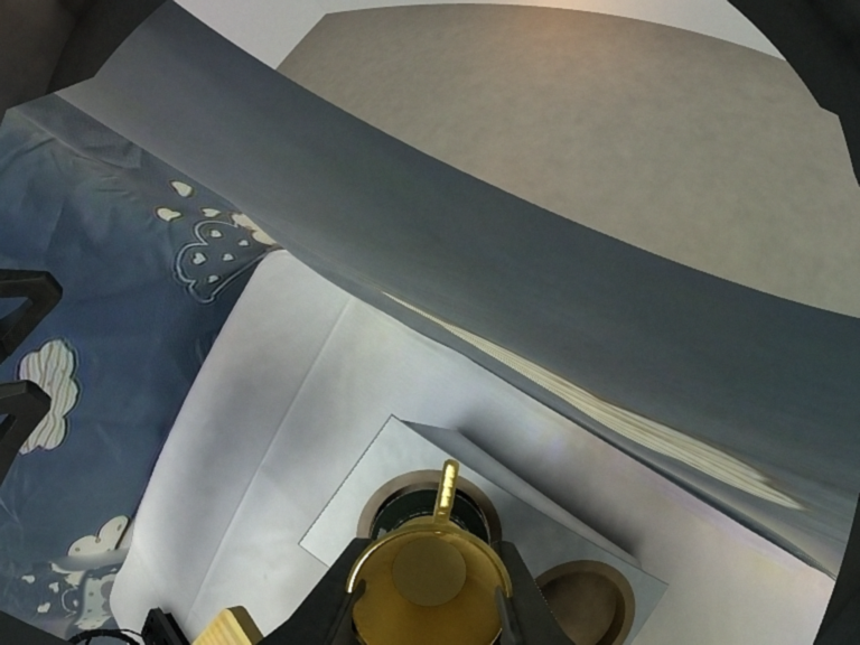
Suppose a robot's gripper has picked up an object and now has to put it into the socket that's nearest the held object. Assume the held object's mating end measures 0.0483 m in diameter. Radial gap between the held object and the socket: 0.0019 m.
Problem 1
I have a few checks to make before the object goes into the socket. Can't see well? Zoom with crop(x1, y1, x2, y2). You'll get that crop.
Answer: crop(300, 375, 570, 645)
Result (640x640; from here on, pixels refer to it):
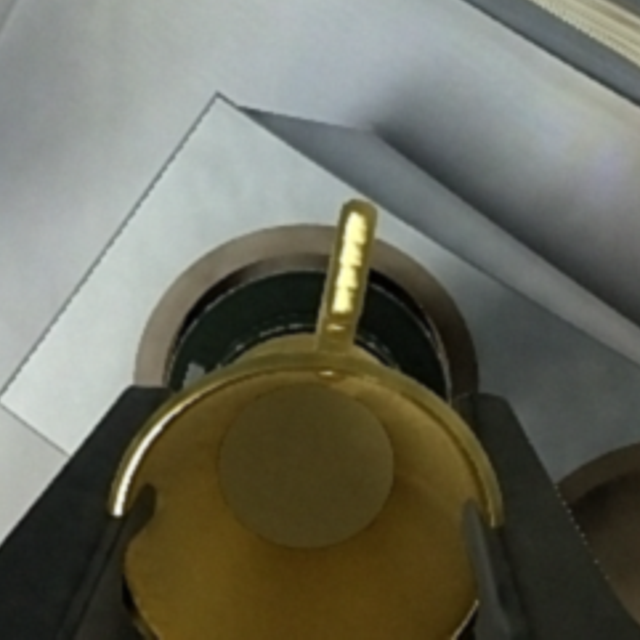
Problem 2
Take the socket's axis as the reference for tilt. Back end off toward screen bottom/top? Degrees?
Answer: Toward screen top, 6°
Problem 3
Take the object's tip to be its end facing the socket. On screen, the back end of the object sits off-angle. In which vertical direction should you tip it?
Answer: Down
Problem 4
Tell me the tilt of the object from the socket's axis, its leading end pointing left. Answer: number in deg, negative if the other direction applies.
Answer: 0
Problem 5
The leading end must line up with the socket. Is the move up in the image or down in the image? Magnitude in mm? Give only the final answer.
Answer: Up, 0.3 mm
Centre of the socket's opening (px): [306, 391]
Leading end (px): [307, 406]
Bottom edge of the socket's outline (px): [306, 523]
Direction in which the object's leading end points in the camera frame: [0.00, 0.40, 0.92]
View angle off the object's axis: 7°
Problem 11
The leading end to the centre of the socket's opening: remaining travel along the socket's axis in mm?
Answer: Hard to tell from nearly end-on: roughly 0 to 14 mm. A look from the side would help.
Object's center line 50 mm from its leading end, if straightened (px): [307, 491]
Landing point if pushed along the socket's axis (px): [307, 393]
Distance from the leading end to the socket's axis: 0.3 mm
